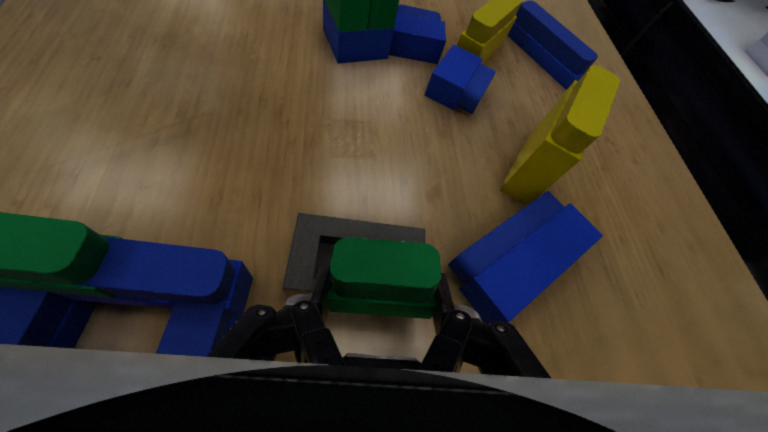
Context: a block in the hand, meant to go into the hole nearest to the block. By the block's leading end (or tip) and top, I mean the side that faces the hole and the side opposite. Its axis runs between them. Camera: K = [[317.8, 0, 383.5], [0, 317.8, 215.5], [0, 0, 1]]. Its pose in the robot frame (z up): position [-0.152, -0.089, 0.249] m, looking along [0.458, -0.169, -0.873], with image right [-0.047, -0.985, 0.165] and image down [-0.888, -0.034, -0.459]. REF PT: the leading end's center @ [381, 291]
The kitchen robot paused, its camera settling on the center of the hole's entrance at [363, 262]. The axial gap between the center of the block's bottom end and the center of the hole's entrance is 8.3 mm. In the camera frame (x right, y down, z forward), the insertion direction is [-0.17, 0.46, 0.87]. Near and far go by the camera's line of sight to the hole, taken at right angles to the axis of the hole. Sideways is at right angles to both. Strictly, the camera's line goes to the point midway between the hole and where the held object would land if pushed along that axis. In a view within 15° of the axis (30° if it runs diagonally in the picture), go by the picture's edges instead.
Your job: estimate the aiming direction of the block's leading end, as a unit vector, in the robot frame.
[-0.18, -0.08, -0.98]

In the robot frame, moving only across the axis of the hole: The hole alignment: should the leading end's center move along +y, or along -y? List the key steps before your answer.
Move right ≈ -19.0 mm, along [-0.43, -0.90, 0.00]
Move farther from the camera ≈ 16.0 mm, along [0.90, -0.43, 0.00]
y: -19.0 × -0.9 + 16.0 × -0.43 = 10.2 mm
So: +y

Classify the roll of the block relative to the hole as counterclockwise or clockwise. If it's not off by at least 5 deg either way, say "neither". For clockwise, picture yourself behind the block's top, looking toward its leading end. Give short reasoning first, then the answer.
Across its leading end, its midline runs from [332, 288] to [430, 295]
Matched to the hole, that would run from [332, 288] to [430, 294]
So it's rolled about 0°
So: neither

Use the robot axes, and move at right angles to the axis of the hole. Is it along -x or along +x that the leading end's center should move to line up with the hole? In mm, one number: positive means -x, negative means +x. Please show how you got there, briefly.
Move right ≈ -19.0 mm, along [-0.43, -0.90, 0.00]
Move farther from the camera ≈ 16.0 mm, along [0.90, -0.43, 0.00]
x: -19.0 × -0.43 + 16.0 × 0.9 = 22.6 mm
So: -22.6

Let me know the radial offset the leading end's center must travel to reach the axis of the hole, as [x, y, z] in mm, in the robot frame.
[22.7, 10.3, 0.0]

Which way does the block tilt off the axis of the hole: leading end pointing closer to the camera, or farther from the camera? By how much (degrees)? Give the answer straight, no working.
Closer, 7 deg

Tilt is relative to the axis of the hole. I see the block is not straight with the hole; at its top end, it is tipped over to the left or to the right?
It is tipped to the left.

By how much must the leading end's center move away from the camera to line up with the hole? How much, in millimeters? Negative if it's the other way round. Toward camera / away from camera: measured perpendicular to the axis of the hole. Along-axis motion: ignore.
16.0

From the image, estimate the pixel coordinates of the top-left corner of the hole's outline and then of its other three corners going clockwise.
[320, 235], [409, 245], [408, 290], [312, 280]

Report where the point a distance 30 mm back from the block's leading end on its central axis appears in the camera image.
[385, 269]

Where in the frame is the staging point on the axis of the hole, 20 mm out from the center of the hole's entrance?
[367, 251]

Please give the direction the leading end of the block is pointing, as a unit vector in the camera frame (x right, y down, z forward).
[-0.07, 0.61, 0.79]

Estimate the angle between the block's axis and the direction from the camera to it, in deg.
25 deg

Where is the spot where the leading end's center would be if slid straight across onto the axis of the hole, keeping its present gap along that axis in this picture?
[364, 258]

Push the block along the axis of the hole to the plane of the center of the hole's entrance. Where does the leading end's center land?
[379, 294]

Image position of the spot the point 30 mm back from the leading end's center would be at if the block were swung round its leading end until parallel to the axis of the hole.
[390, 278]
